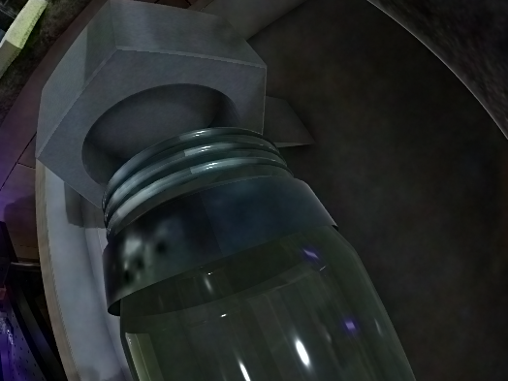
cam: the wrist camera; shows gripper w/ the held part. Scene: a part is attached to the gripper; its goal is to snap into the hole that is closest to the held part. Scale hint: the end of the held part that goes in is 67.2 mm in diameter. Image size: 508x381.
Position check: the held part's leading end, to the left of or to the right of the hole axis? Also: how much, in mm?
right, 5.2 mm

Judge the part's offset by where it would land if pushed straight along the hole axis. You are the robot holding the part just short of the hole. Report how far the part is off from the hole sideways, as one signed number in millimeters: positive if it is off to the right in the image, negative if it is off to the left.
+5.2 mm

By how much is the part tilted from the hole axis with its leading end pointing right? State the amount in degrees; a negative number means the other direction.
1.5

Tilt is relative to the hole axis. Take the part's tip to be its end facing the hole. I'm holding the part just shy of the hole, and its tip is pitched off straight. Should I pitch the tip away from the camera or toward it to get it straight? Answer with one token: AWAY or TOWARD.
TOWARD

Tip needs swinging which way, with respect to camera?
Toward the camera.

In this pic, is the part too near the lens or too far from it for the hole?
Too near

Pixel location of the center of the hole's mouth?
(165, 150)

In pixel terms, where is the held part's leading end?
(194, 193)

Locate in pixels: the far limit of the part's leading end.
(204, 225)

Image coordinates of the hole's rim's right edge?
(241, 124)

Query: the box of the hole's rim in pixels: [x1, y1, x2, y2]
[81, 83, 241, 193]

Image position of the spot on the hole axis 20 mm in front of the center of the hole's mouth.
(178, 191)

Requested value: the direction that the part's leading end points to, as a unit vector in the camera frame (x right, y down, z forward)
[-0.34, -0.77, 0.55]

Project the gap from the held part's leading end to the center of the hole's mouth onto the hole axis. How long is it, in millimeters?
26.4 mm

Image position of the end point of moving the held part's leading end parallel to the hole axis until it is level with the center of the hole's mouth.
(173, 134)
